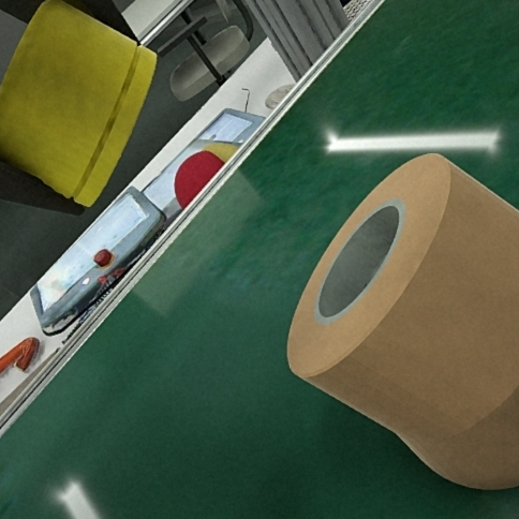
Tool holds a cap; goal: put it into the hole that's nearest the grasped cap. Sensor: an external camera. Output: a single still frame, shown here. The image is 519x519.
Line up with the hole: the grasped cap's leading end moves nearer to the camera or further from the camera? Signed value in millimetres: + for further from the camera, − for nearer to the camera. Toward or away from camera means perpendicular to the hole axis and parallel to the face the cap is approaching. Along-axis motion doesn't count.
23.9
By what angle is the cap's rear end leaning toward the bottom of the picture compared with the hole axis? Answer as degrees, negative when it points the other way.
6.7
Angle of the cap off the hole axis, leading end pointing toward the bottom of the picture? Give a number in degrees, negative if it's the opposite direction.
-6.7
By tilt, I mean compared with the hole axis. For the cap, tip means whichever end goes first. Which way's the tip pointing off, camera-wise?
Away from the camera.
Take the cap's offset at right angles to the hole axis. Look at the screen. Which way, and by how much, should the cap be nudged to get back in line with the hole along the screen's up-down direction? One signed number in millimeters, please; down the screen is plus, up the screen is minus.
-4.1 mm
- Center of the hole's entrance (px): (356, 260)
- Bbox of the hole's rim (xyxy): [318, 206, 399, 317]
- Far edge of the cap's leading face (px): (114, 128)
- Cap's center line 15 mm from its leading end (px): (40, 92)
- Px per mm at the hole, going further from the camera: 1.2
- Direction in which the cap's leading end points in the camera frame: [0.82, 0.35, 0.45]
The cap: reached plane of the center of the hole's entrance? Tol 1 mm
No
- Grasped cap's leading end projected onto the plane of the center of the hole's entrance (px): (376, 294)
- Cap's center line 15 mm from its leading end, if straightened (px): (50, 86)
